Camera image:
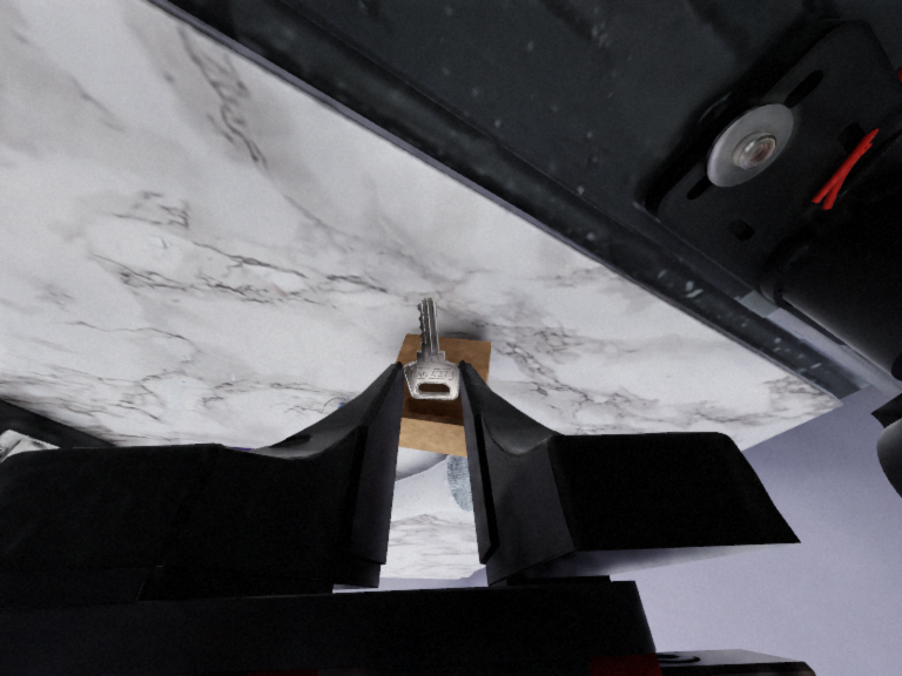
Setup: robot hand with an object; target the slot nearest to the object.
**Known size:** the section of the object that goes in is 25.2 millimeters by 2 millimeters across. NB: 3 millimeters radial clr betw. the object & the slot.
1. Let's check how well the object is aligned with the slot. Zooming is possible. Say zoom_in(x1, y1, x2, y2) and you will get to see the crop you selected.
zoom_in(310, 250, 510, 450)
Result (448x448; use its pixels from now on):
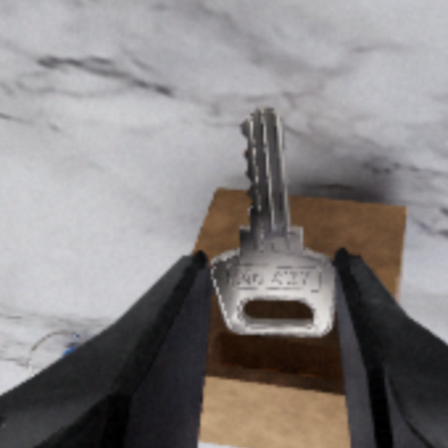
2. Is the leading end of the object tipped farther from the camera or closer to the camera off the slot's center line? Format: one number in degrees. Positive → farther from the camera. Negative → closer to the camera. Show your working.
If it were straight, the object would be seen about 36° from end-on
It's seen about 48° from end-on
Its rear end leans 48 - 36 = 12° farther from the camera, so its leading end points closer to the camera
Answer: -12
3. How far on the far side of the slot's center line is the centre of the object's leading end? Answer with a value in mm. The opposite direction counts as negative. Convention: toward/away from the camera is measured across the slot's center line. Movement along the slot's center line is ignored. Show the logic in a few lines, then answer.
Leading end at (279, 333), slot at (281, 356)
Gap along the axis ≈ 7.8 mm
Pushed straight in, it lands at (281, 354)
Its miss has a component of 2.0 px farther from the camera
Scale that way ≈ 3.93 px/mm
Offset = 2.0 / 3.93 = 0.5 mm
Answer: +0.5
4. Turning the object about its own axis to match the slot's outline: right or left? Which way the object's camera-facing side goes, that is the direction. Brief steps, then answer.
Across its leading end, its midline runs from (229, 331) to (329, 334)
Matched to the slot, that would run from (231, 328) to (329, 337)
So it's rolled about 5° right
Answer: Left
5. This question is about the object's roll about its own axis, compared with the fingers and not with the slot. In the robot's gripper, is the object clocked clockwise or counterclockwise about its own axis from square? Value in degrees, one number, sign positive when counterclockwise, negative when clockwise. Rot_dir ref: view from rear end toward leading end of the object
-7
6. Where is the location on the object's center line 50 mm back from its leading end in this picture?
(261, 114)
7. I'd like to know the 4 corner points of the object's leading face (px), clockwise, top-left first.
(230, 328), (329, 331), (329, 338), (229, 334)
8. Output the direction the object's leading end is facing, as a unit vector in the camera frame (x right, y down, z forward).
[0.04, 0.85, 0.53]
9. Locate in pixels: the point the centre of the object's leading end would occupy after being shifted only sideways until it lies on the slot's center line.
(279, 335)
